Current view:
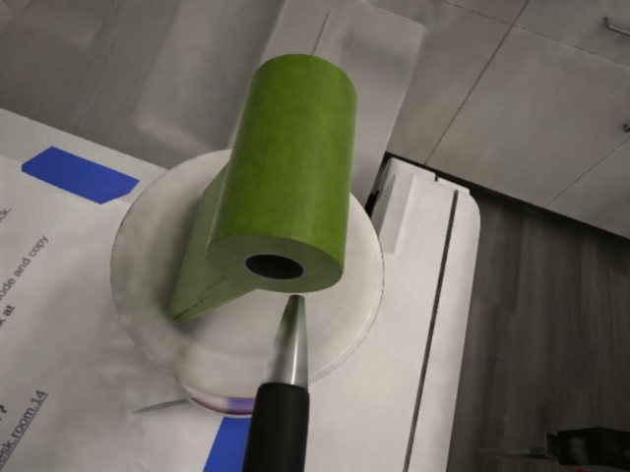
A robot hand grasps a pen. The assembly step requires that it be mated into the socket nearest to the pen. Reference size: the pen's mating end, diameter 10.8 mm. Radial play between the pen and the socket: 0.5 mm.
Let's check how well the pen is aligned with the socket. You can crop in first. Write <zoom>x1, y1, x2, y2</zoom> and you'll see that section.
<zoom>140, 142, 470, 472</zoom>
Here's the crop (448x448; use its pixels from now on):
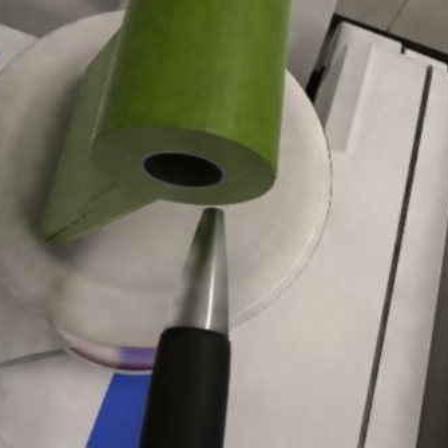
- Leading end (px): [213, 211]
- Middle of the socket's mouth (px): [183, 170]
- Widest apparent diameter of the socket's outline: 80 px
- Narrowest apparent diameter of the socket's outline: 32 px
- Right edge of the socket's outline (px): [222, 176]
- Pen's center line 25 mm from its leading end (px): [190, 382]
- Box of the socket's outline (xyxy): [143, 152, 222, 186]
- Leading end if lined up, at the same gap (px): [180, 188]
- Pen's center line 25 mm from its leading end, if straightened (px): [190, 383]

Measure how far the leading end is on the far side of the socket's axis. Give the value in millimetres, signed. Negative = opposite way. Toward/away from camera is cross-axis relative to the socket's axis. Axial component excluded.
7.7

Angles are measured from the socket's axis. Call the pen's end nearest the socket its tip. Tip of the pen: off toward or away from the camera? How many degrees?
Away, 4.2°

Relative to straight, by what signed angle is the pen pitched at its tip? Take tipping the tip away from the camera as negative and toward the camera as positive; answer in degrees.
-4.2°
